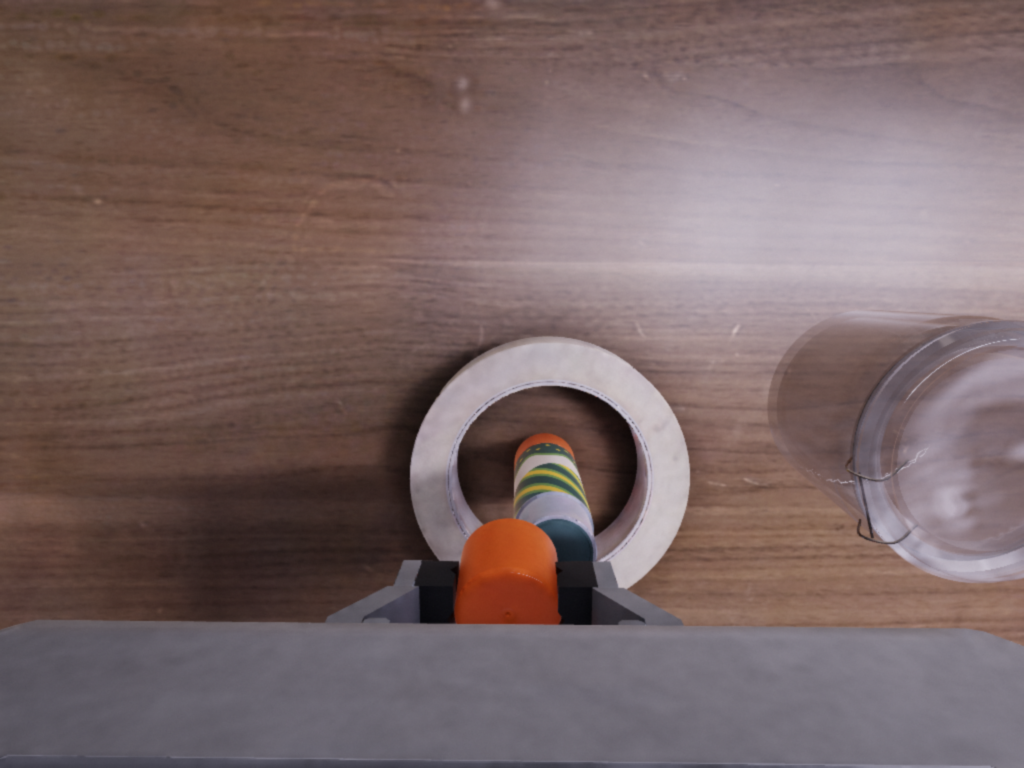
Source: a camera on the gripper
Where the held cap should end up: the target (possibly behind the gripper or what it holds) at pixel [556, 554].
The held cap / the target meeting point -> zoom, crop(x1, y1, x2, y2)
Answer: crop(380, 390, 660, 670)
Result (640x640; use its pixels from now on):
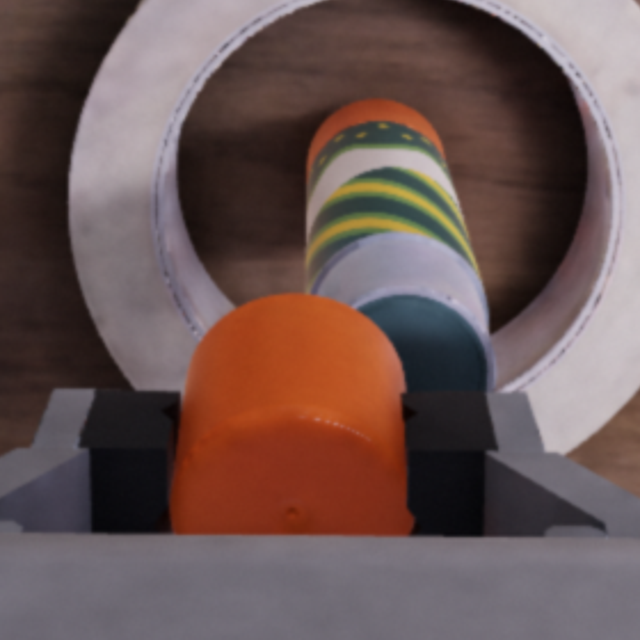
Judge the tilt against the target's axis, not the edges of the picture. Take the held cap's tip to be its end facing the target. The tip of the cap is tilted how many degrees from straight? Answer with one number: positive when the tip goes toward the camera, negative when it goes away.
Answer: +8°
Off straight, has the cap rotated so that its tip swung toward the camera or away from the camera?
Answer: Toward the camera
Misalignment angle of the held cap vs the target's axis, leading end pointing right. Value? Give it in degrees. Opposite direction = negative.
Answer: 1
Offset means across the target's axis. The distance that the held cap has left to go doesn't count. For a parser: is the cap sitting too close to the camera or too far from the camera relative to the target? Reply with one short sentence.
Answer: It is too close to the camera.
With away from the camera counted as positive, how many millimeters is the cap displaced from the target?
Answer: -6 mm
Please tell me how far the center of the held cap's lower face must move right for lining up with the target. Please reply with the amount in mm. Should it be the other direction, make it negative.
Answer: 14
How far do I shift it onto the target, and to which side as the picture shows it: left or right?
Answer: 14 mm to the right
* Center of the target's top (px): x=404, y=374
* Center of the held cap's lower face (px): x=295, y=390
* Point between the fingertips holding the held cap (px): x=290, y=442
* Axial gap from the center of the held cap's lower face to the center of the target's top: 16 mm
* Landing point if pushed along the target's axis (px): x=296, y=339
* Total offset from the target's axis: 15 mm
